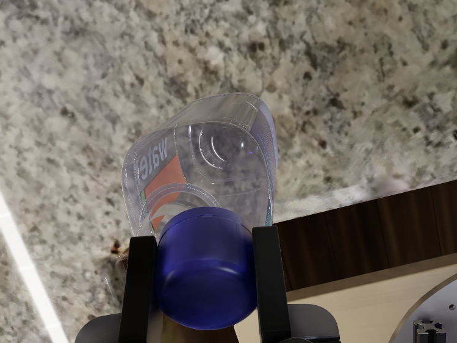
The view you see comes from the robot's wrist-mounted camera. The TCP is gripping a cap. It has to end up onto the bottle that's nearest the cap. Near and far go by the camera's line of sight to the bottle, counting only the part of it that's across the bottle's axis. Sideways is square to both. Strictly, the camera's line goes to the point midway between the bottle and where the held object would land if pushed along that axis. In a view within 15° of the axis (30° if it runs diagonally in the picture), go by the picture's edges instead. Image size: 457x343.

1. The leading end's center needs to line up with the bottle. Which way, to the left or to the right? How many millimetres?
10.7 mm left

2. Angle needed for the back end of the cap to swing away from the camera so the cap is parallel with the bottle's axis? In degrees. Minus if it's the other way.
-15

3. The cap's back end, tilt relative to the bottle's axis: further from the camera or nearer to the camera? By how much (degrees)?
15° further

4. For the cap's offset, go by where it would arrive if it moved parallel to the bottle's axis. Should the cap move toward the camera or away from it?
away

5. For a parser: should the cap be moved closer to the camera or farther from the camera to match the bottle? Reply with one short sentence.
It should be moved farther from the camera.

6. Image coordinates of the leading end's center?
[208, 244]

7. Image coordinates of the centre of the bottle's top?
[171, 244]

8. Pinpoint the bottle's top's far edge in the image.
[157, 274]

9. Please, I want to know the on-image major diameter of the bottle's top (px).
74

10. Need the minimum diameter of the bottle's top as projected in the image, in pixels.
66

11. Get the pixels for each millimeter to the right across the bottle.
3.0

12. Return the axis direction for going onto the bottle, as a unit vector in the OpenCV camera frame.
[0.12, -0.36, 0.92]

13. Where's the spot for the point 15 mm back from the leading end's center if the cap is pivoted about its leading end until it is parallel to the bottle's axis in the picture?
[200, 264]

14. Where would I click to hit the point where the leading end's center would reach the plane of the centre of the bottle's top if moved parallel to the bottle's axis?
[212, 231]

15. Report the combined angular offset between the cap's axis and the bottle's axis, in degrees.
21
